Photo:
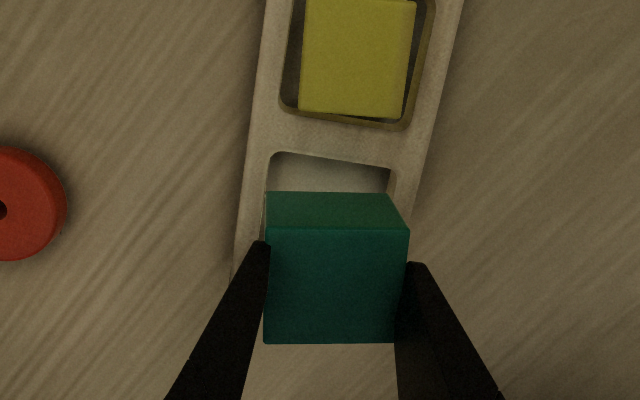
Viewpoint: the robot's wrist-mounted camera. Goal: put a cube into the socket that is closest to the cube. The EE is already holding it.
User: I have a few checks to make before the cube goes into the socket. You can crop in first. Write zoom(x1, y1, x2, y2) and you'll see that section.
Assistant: zoom(160, 90, 410, 340)
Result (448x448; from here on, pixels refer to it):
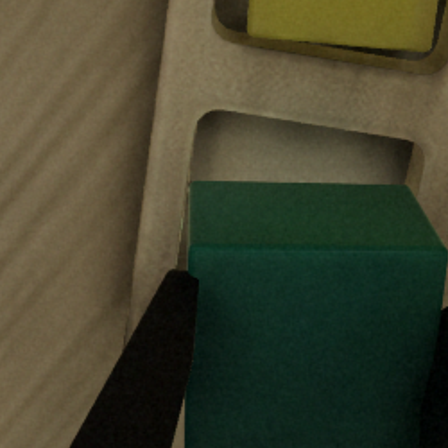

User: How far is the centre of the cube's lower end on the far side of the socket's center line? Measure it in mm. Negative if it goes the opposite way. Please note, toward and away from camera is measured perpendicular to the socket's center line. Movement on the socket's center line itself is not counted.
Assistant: 0

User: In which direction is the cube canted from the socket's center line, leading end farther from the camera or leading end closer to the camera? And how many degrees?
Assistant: 2° closer

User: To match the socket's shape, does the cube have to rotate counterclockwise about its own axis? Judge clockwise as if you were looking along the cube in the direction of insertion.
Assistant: no

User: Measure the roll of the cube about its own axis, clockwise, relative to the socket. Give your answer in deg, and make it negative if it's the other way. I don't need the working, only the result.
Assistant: -7

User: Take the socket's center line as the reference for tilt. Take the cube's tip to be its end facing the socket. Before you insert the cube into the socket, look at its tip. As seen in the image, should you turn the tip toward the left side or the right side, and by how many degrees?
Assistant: The right side, 4 degrees

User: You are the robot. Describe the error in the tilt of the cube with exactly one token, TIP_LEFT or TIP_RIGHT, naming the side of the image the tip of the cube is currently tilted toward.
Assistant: TIP_LEFT

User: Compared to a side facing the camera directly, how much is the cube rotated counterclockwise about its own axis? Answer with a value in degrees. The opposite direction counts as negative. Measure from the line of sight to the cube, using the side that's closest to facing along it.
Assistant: -15

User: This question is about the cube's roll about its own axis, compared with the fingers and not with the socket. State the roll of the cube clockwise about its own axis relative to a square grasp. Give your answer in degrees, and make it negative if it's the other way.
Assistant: -8
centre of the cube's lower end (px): (294, 276)
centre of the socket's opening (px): (294, 231)
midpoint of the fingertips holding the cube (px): (305, 308)
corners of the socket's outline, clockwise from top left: (197, 105), (429, 143), (382, 346), (166, 314)
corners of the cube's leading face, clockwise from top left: (188, 177), (410, 182), (390, 364), (184, 364)
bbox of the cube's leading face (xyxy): [184, 177, 410, 364]
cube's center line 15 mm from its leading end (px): (305, 322)
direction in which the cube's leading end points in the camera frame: [-0.09, -0.36, 0.93]
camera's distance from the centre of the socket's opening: 16.6 cm
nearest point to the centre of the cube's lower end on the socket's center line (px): (298, 276)
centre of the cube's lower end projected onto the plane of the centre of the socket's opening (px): (290, 231)
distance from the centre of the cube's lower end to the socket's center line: 1 mm
